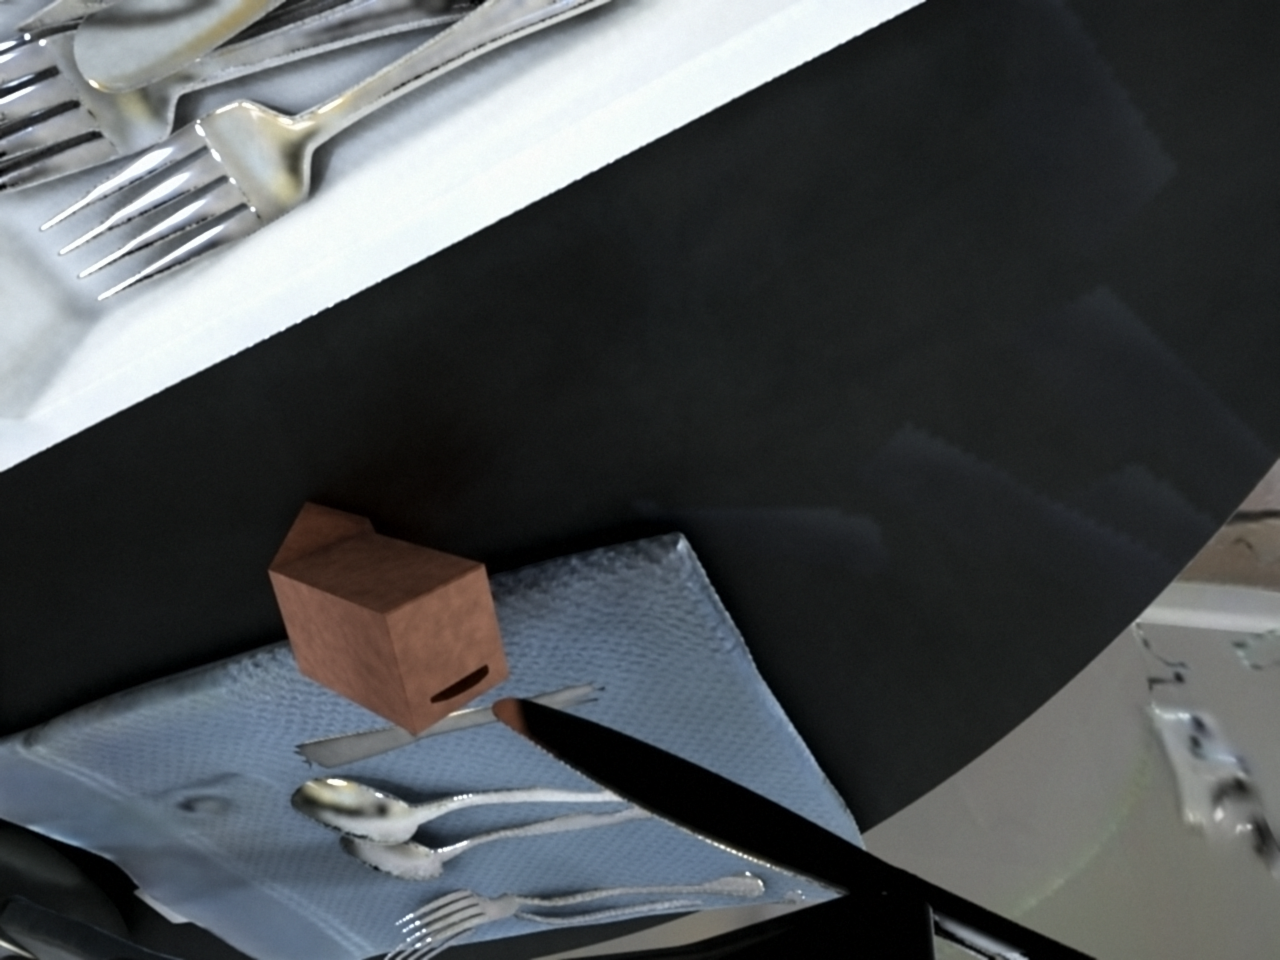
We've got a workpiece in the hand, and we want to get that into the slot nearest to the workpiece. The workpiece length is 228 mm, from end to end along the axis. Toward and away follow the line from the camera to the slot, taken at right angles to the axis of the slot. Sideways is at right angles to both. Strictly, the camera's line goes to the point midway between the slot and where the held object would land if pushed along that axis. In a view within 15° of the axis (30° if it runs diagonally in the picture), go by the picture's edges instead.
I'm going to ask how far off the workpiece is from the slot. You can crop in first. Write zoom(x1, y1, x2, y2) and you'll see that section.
zoom(380, 530, 710, 860)
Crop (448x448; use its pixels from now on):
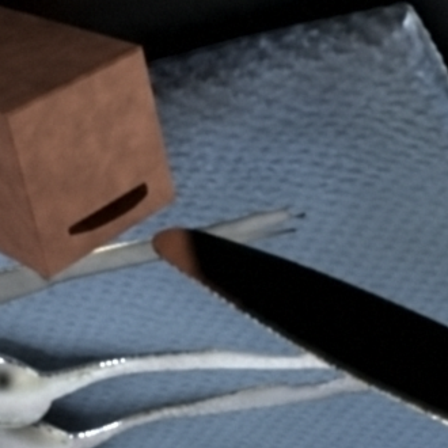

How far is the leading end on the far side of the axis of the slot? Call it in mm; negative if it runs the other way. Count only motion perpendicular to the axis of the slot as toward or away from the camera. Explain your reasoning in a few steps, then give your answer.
Leading end at [158, 233], slot at [109, 212]
Gap along the axis ≈ 3.7 mm
Pushed straight in, it lands at [146, 228]
Its miss has a component of 39.8 px to the far side
Scale that way ≈ 3.91 px/mm
Offset = 39.8 / 3.91 = 10.2 mm
So: +10.2

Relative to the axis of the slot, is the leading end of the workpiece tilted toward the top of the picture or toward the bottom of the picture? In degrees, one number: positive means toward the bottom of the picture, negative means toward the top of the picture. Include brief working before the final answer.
Leading end at [158, 233]
50 mm back along its center line: [343, 323]
If it were straight, that would be at [345, 317]
The difference has a component of 6.8 px toward the bottom of the picture
At about 6.29 px/mm, that's 6.8 / 6.29 = 1.1 mm
Its rear end leans asin(1.1 / 50) = 1° that way, so its leading end points toward the top of the picture
So: -1
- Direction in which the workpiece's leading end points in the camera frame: [-0.72, -0.13, 0.68]
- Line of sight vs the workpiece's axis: 43°
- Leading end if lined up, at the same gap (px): [121, 217]
